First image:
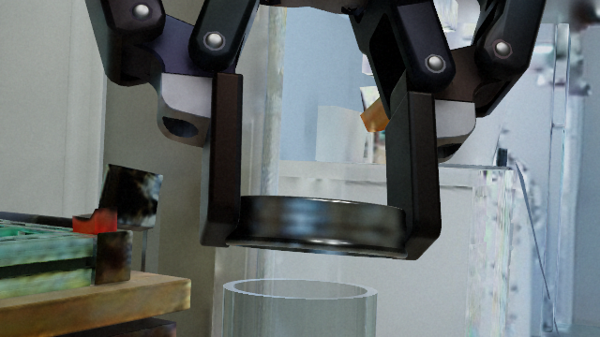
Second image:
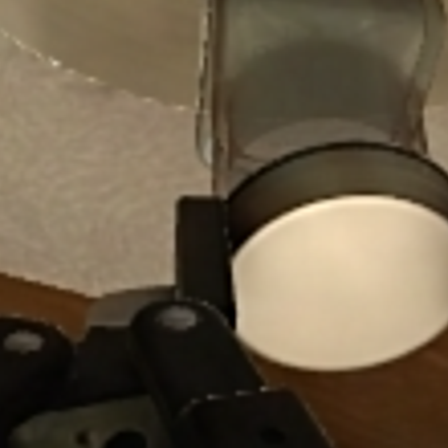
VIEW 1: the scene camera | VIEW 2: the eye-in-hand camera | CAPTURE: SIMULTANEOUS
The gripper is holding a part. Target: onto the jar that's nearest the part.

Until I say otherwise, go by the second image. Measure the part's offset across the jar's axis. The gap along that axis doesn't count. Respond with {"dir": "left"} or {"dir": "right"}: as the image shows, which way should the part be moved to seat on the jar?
{"dir": "left"}

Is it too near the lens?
No

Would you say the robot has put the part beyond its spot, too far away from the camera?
Yes

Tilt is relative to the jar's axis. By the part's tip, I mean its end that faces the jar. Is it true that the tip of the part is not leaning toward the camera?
Yes

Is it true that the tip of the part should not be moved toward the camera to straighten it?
No

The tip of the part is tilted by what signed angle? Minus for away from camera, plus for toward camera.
-5°

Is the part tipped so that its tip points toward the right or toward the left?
Its tip points toward the left.

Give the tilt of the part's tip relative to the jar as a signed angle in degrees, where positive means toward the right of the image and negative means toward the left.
-5°

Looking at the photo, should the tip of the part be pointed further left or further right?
It should be pointed further right.
